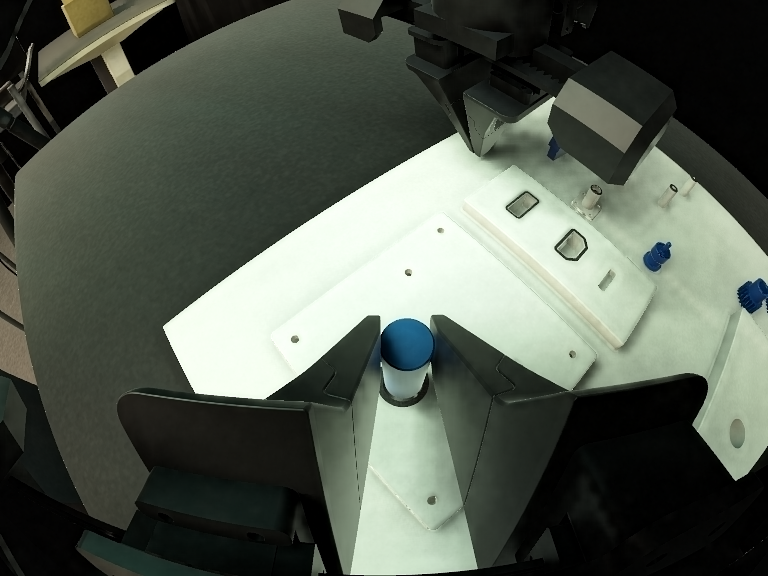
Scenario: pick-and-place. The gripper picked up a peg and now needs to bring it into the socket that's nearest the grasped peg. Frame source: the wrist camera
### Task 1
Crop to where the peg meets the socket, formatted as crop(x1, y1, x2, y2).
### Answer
crop(320, 320, 440, 440)
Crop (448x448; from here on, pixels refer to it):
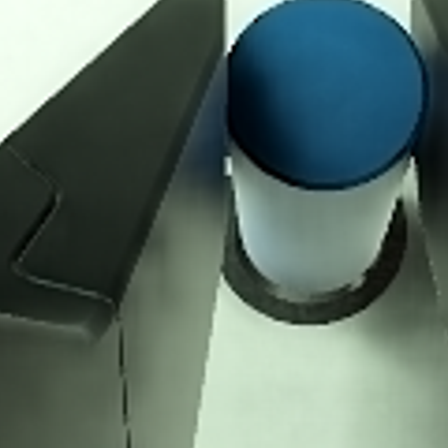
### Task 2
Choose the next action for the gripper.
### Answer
It's lined up and straight, so slide it straight in.
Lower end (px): (312, 223)
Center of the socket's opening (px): (308, 229)
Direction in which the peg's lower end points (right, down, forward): [0.03, 0.45, 0.89]
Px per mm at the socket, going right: 8.9
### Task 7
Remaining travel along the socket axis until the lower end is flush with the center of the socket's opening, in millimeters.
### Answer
Can't tell exactly when looking along the axis: roughly 0 to 16 mm. A look from the side would settle it.
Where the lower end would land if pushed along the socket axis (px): (311, 230)
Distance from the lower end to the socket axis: 0.3 mm
